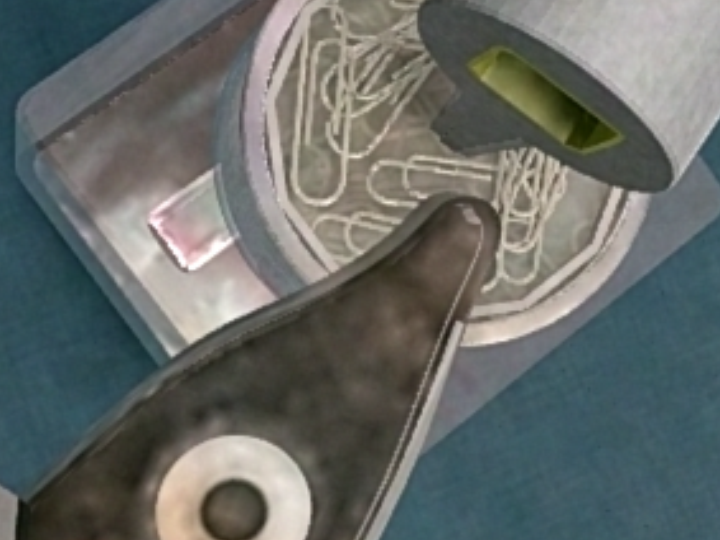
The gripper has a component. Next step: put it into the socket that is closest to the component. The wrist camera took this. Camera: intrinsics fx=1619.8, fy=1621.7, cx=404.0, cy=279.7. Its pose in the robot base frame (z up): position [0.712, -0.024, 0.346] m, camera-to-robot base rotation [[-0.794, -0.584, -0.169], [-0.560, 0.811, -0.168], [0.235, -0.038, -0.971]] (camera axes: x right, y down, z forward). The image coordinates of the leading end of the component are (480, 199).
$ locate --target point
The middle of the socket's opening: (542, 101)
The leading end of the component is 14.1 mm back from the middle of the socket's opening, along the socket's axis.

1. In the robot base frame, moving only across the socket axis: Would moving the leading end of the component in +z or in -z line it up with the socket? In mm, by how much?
-z, 2.2 mm
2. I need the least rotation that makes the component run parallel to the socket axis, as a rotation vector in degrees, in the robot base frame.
[8, 0, 2]
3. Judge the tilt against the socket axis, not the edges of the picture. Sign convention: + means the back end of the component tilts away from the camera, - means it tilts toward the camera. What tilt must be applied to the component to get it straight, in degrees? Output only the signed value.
-8
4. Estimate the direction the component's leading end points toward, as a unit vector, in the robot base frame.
[-0.04, -0.99, 0.14]
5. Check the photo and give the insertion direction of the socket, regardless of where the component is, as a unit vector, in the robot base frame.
[0.00, -1.00, 0.00]
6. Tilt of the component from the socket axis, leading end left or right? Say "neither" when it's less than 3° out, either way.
Right
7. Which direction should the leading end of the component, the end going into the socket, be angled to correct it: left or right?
left
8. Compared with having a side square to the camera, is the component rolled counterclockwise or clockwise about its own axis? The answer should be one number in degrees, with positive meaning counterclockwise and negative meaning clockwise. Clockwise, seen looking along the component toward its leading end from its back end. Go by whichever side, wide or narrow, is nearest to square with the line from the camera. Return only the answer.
-13
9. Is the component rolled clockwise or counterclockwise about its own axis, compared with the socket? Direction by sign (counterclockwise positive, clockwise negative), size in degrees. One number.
-3
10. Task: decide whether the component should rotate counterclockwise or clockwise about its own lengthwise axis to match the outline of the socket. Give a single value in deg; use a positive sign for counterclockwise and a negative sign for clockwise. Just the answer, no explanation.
+3
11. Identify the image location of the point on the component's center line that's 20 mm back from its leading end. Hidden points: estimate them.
(370, 339)
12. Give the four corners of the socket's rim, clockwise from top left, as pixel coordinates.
(468, 69), (506, 46), (621, 136), (575, 152)
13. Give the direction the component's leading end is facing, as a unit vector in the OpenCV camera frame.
[0.62, -0.78, 0.03]
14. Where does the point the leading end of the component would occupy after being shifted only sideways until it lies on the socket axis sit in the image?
(474, 200)
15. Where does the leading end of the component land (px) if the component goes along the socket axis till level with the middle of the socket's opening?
(549, 99)
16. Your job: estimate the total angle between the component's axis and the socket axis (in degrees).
9°
